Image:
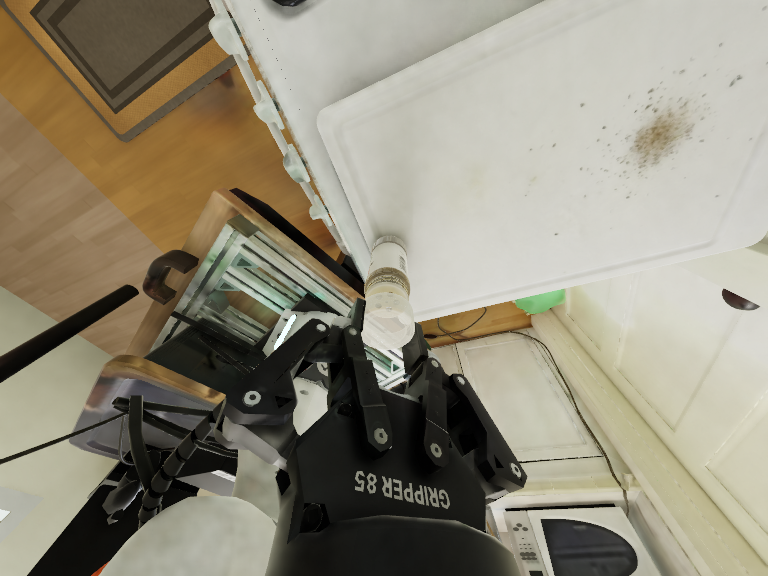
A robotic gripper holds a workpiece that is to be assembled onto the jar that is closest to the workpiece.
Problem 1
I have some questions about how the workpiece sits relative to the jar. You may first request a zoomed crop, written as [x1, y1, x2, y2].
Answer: [340, 250, 450, 360]
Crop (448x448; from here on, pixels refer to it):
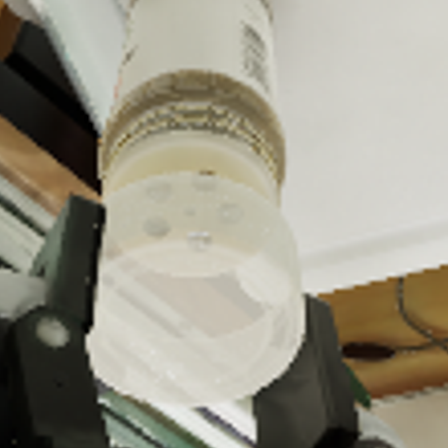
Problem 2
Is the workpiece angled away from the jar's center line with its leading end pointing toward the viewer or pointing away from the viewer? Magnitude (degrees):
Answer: away, 0.7°
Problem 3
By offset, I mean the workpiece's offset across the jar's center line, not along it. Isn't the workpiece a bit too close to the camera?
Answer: Yes
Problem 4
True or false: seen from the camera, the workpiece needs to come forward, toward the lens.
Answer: False
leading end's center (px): (187, 263)
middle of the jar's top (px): (190, 212)
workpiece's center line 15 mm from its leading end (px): (185, 316)
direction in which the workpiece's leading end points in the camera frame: [0.03, -0.56, 0.83]
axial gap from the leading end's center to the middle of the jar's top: 23 mm
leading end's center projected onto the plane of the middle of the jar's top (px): (190, 194)
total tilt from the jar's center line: 0.8°
